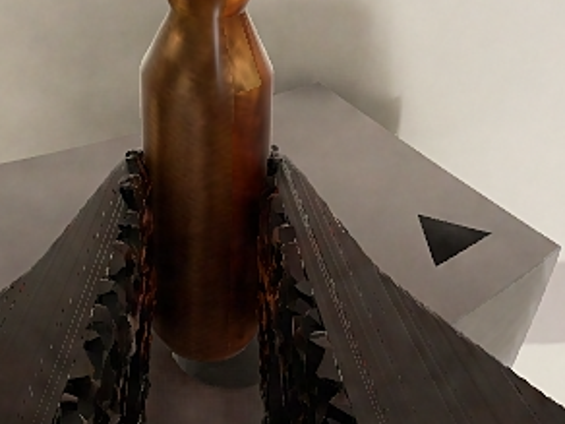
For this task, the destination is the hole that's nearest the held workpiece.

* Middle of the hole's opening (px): (229, 343)
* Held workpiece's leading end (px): (205, 330)
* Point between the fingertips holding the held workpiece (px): (206, 181)
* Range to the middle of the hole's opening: 11.5 cm
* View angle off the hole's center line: 38 deg
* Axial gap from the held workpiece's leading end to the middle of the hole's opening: 4 mm
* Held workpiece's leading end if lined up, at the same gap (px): (230, 329)
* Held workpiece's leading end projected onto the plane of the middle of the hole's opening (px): (205, 344)
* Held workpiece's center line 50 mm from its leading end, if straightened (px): (206, 51)
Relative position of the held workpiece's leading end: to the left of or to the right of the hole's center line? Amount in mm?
Left, 4 mm
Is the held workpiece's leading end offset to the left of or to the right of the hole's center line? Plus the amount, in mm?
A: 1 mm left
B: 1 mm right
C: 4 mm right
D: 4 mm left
D
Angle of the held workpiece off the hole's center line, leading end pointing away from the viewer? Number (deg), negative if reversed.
-6
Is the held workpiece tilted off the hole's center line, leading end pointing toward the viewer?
Yes
